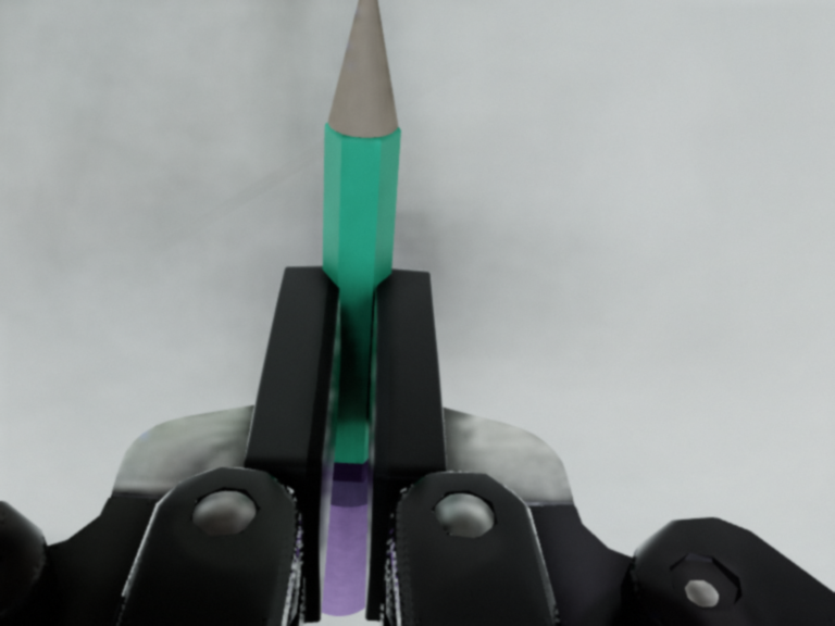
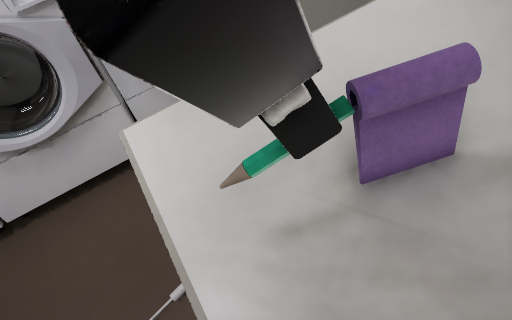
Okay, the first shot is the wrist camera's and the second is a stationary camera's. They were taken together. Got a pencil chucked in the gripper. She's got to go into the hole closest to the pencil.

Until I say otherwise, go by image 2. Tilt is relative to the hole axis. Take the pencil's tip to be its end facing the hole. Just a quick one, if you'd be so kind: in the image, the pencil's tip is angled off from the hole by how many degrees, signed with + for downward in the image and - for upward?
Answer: -15°
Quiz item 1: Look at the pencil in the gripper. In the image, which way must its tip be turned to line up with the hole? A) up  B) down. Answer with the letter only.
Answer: B
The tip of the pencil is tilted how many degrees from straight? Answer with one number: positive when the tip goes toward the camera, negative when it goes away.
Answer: +11°
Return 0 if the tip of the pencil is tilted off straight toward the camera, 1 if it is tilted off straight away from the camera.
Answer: 0
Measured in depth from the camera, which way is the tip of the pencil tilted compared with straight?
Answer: Toward the camera
